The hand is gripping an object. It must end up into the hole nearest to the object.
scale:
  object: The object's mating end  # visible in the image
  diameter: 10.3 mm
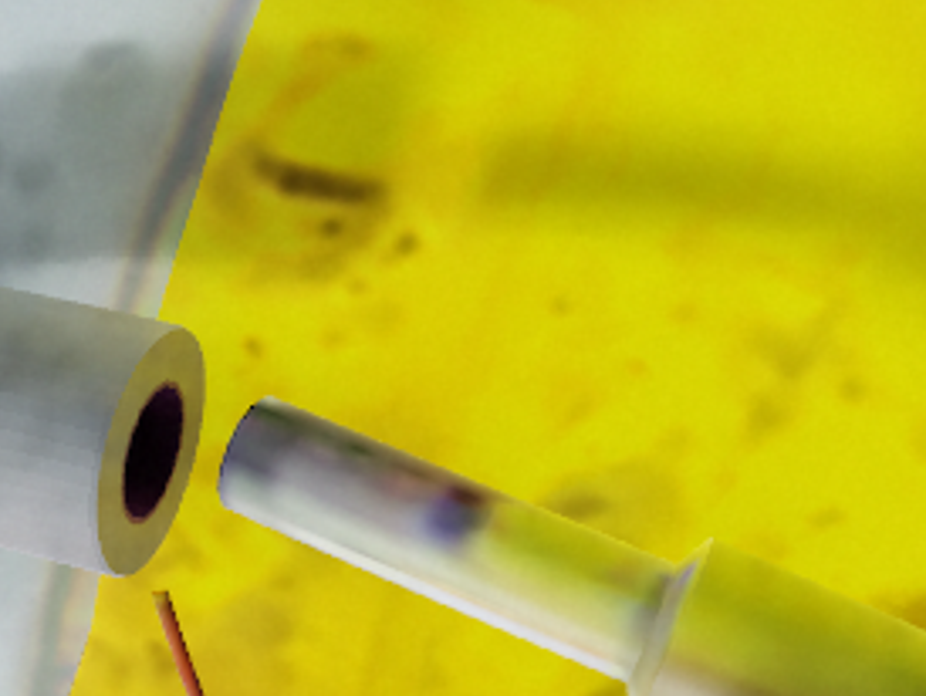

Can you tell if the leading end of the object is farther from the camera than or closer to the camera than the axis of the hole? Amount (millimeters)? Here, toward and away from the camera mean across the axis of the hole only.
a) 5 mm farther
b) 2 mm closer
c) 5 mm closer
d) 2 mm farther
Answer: d
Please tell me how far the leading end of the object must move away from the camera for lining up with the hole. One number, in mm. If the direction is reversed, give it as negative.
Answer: -2
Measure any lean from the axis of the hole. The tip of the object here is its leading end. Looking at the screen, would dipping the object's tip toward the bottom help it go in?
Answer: Yes
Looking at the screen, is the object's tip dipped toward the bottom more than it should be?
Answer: No
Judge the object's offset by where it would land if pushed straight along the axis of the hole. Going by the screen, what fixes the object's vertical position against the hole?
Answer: Bring it lower
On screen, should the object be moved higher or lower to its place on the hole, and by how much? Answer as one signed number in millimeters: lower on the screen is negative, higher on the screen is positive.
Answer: -2 mm
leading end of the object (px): (242, 448)
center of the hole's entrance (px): (153, 452)
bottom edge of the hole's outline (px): (137, 519)
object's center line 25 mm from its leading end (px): (498, 558)
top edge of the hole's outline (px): (172, 385)
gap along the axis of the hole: 7 mm
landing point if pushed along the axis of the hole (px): (169, 431)
